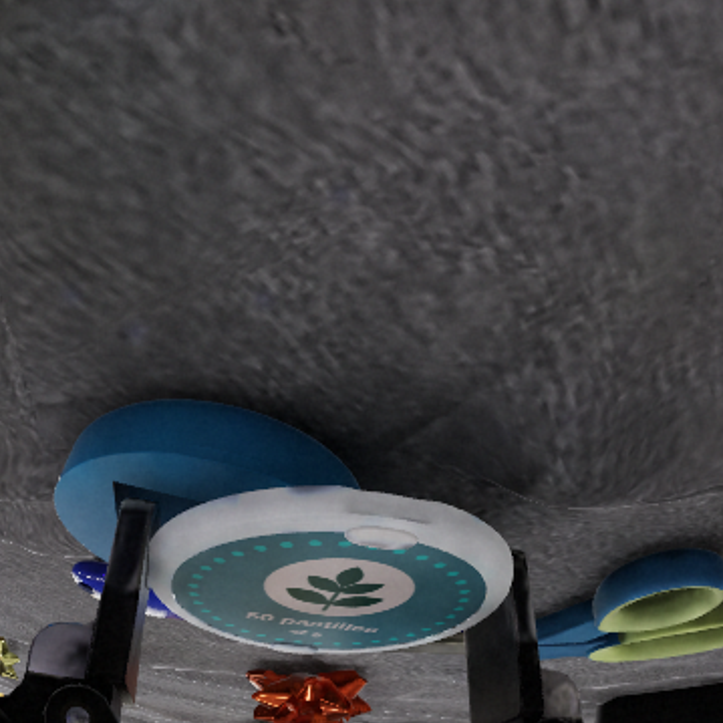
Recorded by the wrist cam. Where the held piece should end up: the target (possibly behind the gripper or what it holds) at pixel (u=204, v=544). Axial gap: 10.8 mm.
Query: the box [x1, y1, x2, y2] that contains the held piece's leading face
[147, 483, 512, 637]
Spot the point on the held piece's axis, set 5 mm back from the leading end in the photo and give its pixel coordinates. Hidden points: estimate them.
(328, 603)
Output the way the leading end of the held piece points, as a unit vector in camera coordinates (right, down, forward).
[0.04, -0.81, 0.59]
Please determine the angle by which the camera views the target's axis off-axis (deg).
66 degrees
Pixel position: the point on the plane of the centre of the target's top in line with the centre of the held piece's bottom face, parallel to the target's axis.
(333, 537)
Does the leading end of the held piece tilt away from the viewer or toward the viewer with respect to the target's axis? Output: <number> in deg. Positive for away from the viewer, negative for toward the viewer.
1
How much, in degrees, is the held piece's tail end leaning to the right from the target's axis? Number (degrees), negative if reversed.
4
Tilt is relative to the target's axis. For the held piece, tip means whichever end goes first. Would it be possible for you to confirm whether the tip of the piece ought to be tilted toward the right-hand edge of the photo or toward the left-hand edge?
It ought to be tilted toward the right-hand edge.
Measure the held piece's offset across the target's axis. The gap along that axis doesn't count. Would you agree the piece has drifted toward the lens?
Yes
